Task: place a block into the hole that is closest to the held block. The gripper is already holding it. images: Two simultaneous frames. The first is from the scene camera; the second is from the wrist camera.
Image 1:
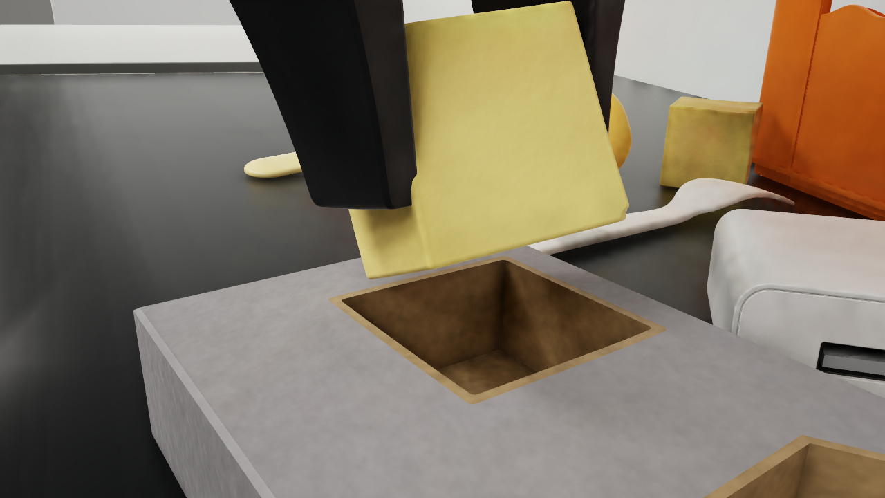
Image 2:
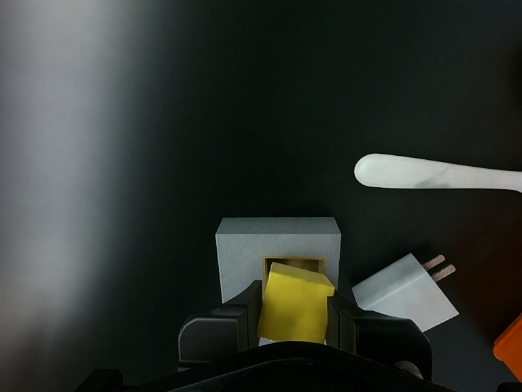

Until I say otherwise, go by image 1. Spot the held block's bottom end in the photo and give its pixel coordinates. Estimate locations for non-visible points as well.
(489, 252)
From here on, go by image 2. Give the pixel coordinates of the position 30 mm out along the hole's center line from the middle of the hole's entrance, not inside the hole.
(296, 317)
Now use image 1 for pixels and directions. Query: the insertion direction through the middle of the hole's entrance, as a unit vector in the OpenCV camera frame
[-0.01, 0.94, 0.35]
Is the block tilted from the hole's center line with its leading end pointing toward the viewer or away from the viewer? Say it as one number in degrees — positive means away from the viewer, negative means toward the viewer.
-19
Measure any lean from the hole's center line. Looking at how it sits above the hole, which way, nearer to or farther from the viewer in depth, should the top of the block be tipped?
Toward the viewer
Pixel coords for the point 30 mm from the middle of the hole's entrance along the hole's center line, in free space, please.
(498, 142)
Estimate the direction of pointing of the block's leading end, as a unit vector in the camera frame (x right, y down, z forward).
[0.24, 0.97, 0.00]
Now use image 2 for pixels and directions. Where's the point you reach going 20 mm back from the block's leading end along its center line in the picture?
(294, 304)
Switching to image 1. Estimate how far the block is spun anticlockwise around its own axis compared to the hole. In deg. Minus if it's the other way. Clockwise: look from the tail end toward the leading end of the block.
-12
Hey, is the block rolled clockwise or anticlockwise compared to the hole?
clockwise
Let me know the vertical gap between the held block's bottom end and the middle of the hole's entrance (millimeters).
12
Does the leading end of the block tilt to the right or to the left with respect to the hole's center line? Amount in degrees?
16 degrees right
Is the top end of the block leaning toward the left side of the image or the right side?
Left side
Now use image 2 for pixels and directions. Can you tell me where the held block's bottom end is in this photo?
(293, 294)
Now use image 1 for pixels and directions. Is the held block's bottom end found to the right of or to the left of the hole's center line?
left
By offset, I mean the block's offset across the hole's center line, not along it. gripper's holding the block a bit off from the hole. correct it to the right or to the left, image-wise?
to the right
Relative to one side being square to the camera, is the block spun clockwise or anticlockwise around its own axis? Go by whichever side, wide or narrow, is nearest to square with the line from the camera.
anticlockwise
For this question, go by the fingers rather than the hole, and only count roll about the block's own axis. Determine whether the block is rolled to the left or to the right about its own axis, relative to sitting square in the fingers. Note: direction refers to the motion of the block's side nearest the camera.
left
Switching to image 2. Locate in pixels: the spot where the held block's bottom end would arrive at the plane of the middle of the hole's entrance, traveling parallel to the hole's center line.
(292, 283)
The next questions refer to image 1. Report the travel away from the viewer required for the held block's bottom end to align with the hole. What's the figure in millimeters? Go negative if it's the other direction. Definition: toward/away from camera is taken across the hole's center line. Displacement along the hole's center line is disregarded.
0
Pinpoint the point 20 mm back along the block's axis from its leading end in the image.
(460, 136)
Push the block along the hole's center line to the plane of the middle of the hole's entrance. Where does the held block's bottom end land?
(486, 314)
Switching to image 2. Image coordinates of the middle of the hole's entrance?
(293, 283)
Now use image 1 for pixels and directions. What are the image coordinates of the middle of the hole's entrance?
(491, 313)
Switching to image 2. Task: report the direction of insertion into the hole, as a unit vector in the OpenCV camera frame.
[0.07, -0.35, 0.94]
